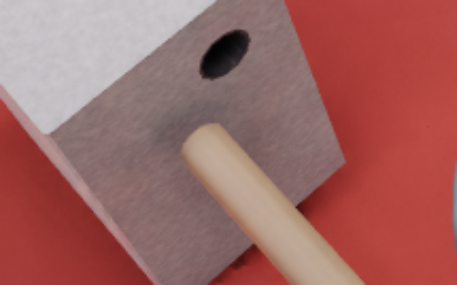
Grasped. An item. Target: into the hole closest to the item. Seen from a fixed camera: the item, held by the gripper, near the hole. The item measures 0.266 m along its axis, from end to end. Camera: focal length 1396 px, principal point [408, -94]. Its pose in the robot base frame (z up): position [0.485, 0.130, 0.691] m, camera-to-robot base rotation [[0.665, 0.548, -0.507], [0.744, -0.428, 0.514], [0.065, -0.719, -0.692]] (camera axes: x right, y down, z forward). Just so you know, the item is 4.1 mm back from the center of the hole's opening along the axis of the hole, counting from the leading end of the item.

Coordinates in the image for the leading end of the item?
[198, 140]
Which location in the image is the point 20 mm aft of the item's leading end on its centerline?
[294, 246]
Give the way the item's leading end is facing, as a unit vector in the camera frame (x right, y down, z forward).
[-0.67, -0.59, 0.46]
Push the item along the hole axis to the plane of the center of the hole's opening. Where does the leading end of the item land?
[180, 121]
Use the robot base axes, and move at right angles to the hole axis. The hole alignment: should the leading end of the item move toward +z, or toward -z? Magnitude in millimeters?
+z, 8.1 mm
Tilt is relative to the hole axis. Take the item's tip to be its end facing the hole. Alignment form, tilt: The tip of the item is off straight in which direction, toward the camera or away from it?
The tip is off straight by 3° toward the camera.
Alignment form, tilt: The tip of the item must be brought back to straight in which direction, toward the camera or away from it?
The tip must be brought back 3° away from the camera.
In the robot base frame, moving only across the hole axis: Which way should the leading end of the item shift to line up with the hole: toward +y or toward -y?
+y
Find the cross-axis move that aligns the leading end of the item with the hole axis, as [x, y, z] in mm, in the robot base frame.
[0.0, 7.5, 8.1]
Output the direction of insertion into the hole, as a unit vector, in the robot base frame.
[-1.00, 0.00, 0.00]
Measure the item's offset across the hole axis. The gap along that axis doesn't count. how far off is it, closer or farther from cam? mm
farther, 4.4 mm
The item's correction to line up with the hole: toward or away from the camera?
Toward
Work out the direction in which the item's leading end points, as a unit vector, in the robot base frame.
[-1.00, -0.01, 0.06]
